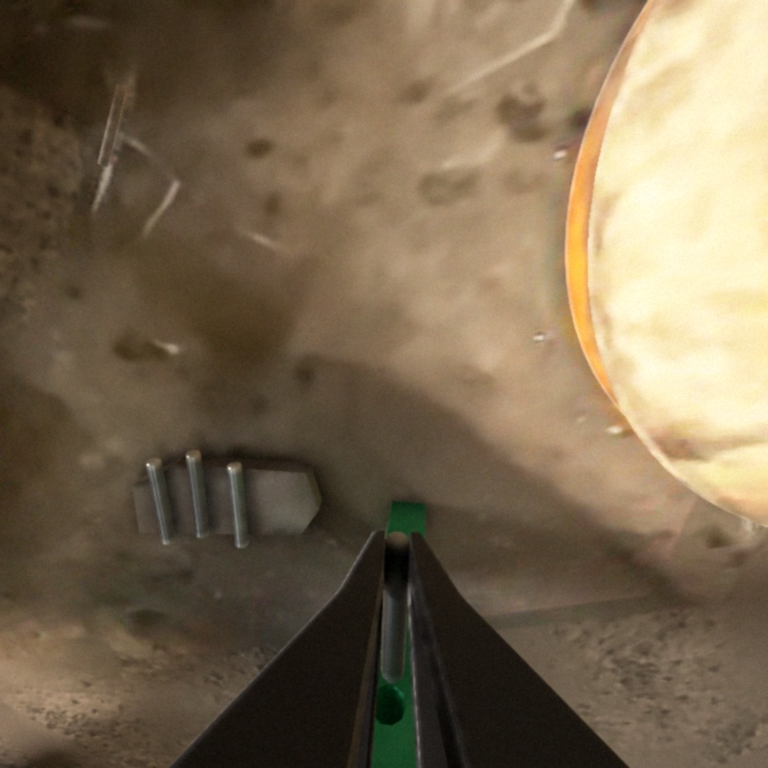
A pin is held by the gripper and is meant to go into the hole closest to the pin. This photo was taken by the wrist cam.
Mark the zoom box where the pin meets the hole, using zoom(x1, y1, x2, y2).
zoom(310, 570, 480, 740)
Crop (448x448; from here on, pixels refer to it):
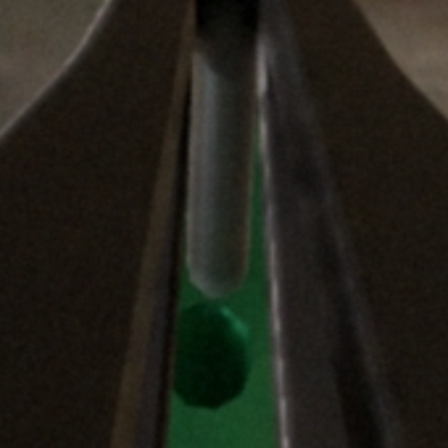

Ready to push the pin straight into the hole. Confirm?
No. Shift the pin 3.1 mm toward the camera. Then push it straight in.
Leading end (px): [217, 273]
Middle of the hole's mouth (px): [206, 353]
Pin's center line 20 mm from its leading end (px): [221, 154]
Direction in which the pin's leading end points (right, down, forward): [-0.02, 0.94, 0.34]
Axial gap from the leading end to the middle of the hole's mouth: 9.5 mm
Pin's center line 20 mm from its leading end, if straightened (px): [223, 151]
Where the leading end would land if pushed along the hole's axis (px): [214, 326]
